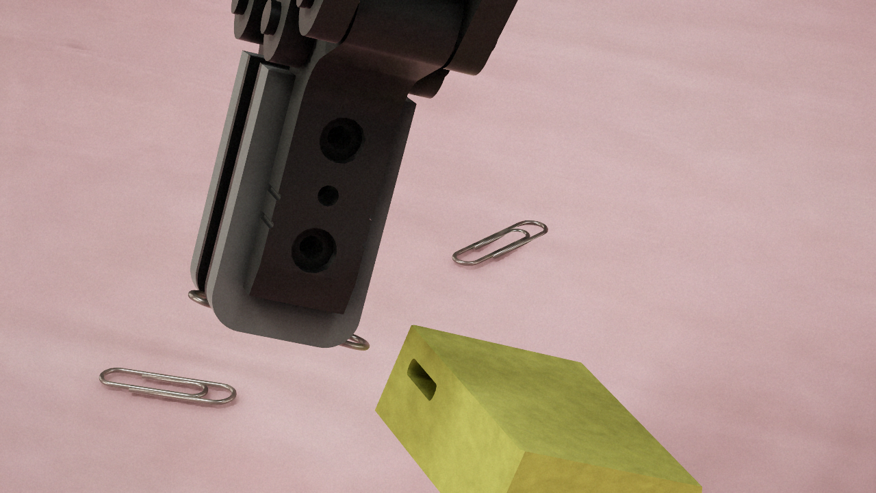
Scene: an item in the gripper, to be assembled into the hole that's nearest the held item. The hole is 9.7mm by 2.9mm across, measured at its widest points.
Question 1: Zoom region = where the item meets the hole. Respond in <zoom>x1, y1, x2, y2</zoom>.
<zoom>300, 280, 440, 420</zoom>
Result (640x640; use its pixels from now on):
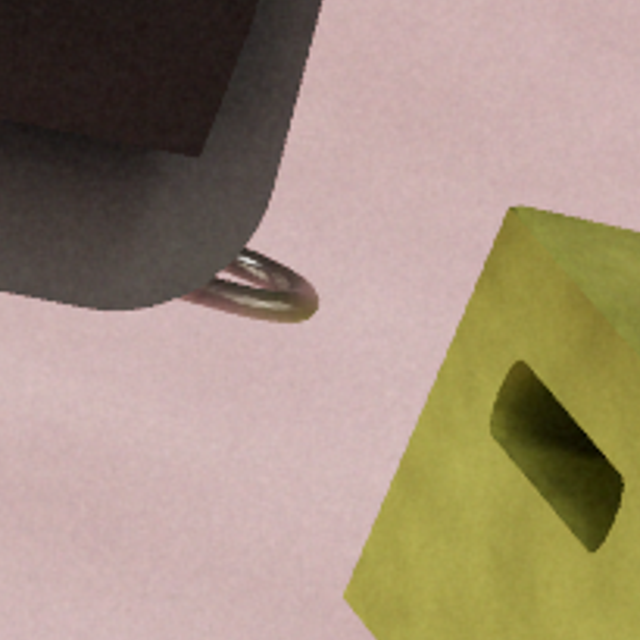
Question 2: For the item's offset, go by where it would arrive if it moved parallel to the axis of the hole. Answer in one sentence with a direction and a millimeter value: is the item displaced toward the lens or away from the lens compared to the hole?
It is displaced 1.4 mm away from the lens.
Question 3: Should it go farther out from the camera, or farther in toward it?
Farther in toward the camera, 1.4 mm.
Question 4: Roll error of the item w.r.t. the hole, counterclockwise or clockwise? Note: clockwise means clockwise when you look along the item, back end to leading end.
counterclockwise
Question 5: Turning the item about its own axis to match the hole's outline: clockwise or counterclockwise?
clockwise
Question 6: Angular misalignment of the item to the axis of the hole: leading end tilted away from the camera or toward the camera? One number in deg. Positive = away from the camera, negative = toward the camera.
-12.5
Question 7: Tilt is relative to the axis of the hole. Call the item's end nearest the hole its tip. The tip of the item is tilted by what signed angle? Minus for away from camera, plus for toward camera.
+12.5°
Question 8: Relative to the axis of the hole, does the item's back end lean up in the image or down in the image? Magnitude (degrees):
up, 3.3 degrees
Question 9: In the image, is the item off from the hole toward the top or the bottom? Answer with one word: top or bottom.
top
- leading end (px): (316, 300)
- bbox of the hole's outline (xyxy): [491, 363, 622, 548]
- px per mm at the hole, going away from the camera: 15.5
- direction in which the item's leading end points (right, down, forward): [0.91, 0.27, 0.30]
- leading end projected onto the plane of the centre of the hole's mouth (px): (556, 353)
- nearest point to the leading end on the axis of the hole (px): (314, 403)
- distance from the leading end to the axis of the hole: 3.6 mm
